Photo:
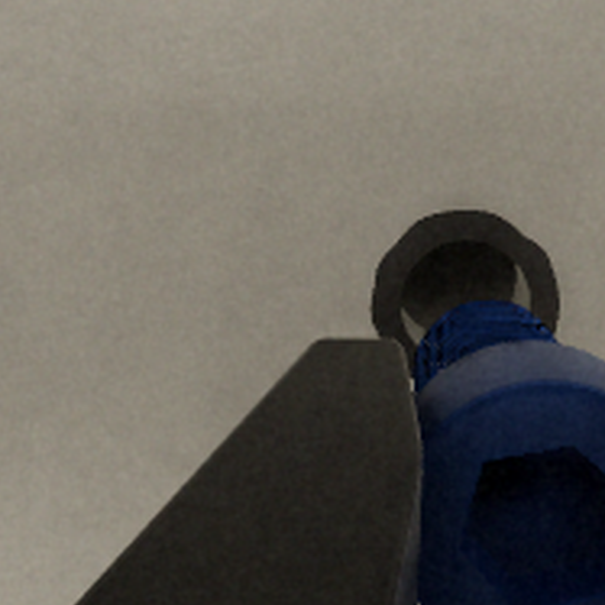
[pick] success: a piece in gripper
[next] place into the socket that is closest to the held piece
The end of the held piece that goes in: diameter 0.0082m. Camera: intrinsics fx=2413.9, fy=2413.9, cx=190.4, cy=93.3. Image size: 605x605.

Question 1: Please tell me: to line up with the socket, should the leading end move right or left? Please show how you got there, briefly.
Leading end at (487, 370), socket at (465, 304)
Gap along the axis ≈ 33.7 mm
Pushed straight in, it lands at (444, 256)
Its miss has a component of 22.0 px left
Scale that way ≈ 14.79 px/mm
Offset = 22.0 / 14.79 = 1.5 mm
=> right

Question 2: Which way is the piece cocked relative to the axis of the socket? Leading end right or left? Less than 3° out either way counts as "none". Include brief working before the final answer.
Leading end at (487, 370)
20 mm back along its center line: (525, 472)
If it were straight, that would be at (524, 472)
The difference has a component of 0.8 px right
At about 21.97 px/mm, that's 0.8 / 21.97 = 0.0 mm
Its tail end leans asin(0.0 / 20) = 0° that way
=> none

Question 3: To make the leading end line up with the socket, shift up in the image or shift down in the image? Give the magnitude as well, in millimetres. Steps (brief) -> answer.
Leading end at (487, 370), socket at (465, 304)
Gap along the axis ≈ 33.7 mm
Pushed straight in, it lands at (444, 256)
Its miss has a component of 48.0 px up in the image
Scale that way ≈ 14.51 px/mm
Offset = 48.0 / 14.51 = 3.3 mm
=> down, 3.3 mm

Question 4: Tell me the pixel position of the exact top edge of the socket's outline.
(466, 240)

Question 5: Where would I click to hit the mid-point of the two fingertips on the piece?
(495, 448)

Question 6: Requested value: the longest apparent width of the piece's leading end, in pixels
153 px

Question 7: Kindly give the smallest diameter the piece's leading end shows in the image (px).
146 px

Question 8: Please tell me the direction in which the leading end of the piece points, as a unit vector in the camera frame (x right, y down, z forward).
[0.03, -0.12, 0.99]

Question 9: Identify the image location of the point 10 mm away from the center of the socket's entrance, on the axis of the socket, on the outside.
(477, 336)

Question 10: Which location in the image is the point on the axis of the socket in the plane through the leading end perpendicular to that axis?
(513, 431)
